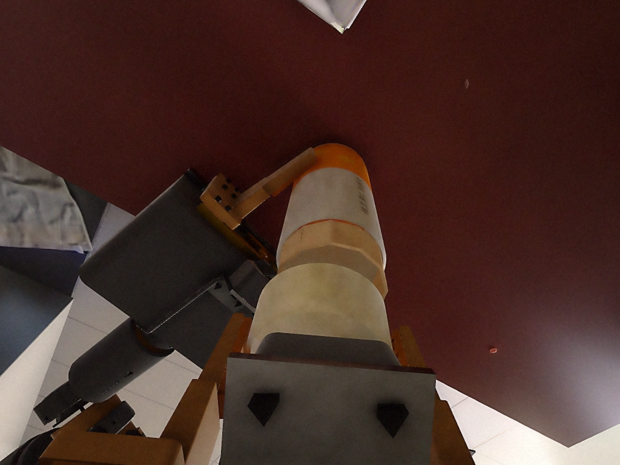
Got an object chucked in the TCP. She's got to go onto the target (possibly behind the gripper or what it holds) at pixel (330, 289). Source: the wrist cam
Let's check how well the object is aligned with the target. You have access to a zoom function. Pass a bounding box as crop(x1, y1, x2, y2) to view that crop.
crop(210, 150, 450, 390)
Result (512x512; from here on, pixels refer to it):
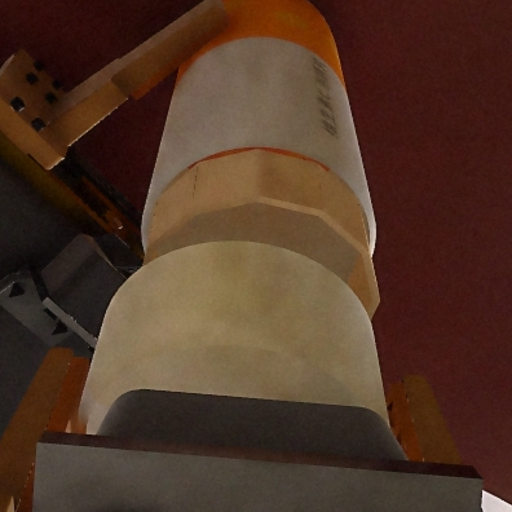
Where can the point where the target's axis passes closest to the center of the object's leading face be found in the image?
(256, 334)
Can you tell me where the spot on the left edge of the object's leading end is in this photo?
(101, 345)
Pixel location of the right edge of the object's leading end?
(374, 357)
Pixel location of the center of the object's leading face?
(236, 351)
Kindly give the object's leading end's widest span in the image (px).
274
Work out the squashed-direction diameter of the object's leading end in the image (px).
203
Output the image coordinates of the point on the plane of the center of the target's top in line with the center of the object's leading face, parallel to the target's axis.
(238, 315)
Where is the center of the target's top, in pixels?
(256, 298)
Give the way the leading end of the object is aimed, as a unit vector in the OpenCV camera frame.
[0.06, -0.50, 0.86]
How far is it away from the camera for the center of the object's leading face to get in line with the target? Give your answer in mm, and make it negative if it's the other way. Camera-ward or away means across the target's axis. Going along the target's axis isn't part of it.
-5
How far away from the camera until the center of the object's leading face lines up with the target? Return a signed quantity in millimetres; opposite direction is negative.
-5
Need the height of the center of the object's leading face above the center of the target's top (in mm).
10
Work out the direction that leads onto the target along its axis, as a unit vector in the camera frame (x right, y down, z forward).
[0.06, -0.51, 0.86]
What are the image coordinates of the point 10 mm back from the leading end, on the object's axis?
(234, 391)
